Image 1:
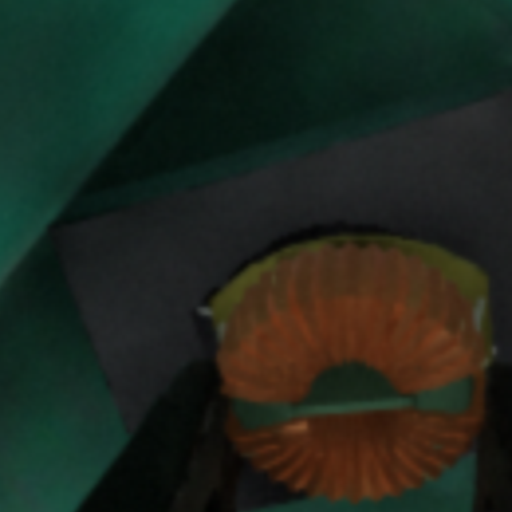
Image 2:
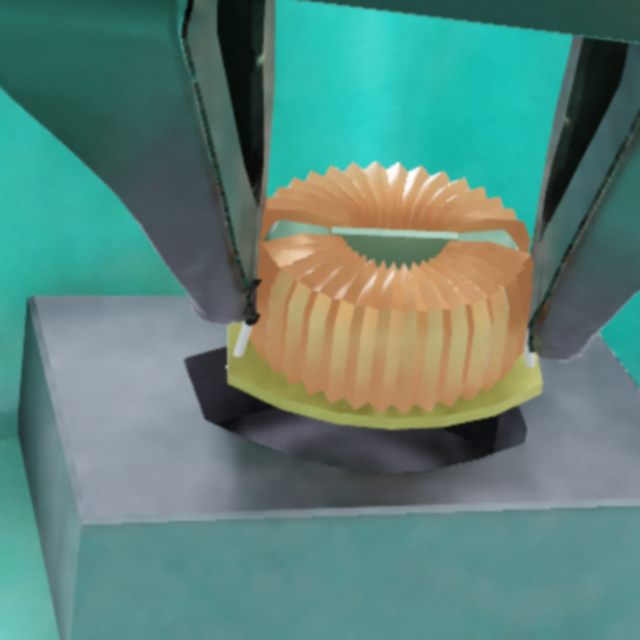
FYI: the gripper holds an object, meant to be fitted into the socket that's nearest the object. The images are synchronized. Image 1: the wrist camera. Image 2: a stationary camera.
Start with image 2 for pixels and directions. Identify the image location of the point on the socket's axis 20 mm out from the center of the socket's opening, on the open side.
[387, 225]
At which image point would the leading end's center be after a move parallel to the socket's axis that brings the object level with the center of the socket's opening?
[372, 388]
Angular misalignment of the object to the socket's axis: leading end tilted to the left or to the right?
Right
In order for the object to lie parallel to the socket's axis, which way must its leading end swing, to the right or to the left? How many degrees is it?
Left, 2°
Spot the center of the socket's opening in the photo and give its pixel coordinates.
[362, 396]
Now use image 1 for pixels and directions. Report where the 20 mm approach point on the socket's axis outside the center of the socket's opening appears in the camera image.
[342, 409]
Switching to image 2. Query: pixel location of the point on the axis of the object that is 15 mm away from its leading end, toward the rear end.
[391, 233]
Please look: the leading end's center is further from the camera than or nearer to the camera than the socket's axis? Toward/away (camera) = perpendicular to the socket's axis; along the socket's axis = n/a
Further
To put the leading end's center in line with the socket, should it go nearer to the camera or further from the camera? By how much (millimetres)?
Nearer, 2.2 mm
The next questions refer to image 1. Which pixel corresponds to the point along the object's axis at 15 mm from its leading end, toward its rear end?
[347, 407]
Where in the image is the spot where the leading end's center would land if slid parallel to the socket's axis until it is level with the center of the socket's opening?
[351, 323]
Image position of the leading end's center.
[351, 336]
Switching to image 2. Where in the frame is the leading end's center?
[377, 351]
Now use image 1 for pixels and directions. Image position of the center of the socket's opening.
[344, 339]
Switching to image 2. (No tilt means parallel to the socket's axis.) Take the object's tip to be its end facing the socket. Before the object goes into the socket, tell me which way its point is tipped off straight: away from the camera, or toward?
Away
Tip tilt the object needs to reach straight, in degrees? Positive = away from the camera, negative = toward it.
-9°
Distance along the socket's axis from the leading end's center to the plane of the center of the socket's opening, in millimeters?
4.4 mm
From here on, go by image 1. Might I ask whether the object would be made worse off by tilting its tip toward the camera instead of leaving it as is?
Yes
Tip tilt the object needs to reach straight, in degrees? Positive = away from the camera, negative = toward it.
+9°
